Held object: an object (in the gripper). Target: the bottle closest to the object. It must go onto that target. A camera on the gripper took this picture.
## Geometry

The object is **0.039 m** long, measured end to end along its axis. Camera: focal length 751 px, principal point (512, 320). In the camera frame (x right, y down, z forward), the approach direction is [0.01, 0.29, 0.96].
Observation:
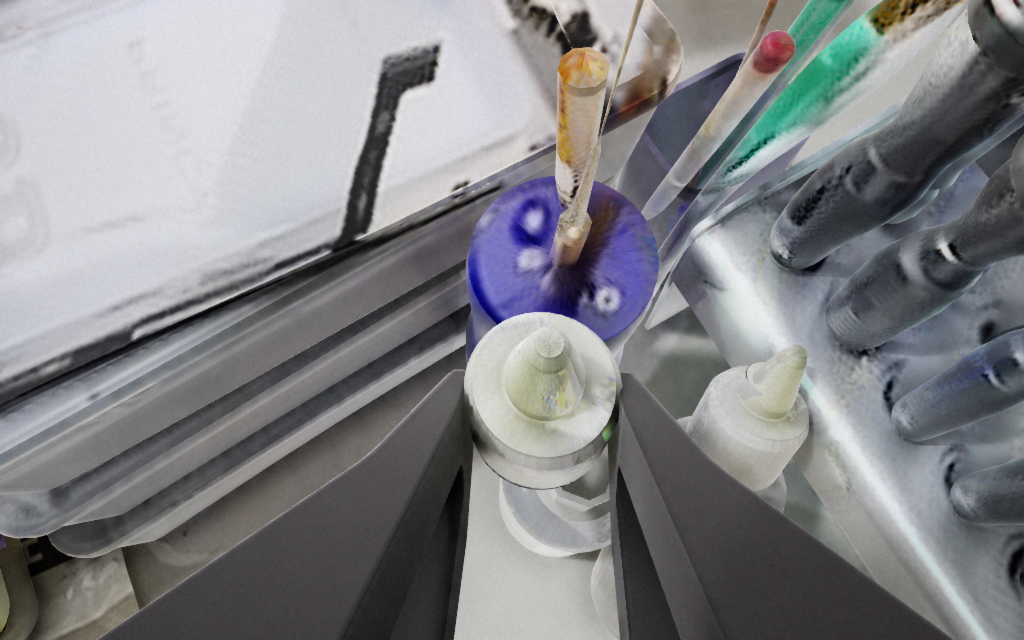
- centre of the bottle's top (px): (586, 463)
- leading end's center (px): (537, 420)
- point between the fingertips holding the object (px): (541, 402)
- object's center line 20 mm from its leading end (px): (540, 386)
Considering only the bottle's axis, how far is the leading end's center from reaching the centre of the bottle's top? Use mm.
Unclear when looking along the axis: about 31 to 48 mm. A look from the side would help.
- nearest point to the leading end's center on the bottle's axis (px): (607, 437)
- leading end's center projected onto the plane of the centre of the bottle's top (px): (533, 449)
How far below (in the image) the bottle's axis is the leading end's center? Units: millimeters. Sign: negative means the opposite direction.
-2.8
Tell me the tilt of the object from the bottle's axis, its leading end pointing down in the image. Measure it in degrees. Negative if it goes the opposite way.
5
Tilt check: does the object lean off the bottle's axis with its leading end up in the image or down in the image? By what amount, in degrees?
5 degrees down
